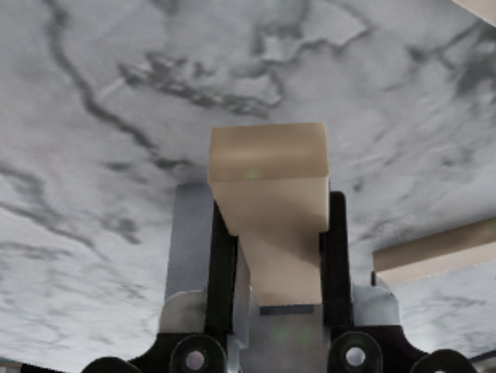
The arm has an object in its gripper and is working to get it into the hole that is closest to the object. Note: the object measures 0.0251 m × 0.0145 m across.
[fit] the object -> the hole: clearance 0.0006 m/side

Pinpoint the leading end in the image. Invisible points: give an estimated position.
(293, 286)
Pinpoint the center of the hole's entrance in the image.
(280, 296)
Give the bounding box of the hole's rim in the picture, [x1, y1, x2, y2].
[246, 276, 314, 316]
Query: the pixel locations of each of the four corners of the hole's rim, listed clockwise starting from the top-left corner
(247, 279), (312, 276), (314, 313), (246, 316)
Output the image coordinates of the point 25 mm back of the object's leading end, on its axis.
(287, 255)
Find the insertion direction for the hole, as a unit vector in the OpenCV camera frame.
[0.03, 0.40, 0.91]
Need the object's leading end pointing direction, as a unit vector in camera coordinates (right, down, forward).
[0.02, 0.41, 0.91]
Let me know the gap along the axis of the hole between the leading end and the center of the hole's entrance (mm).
14.3
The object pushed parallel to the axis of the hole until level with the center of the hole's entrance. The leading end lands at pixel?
(295, 300)
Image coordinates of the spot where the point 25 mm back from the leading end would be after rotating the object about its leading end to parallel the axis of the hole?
(286, 256)
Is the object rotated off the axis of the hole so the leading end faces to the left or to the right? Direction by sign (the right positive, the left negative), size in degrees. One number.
0
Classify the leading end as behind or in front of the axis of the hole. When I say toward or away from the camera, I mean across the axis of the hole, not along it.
In front
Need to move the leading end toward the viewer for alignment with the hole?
No
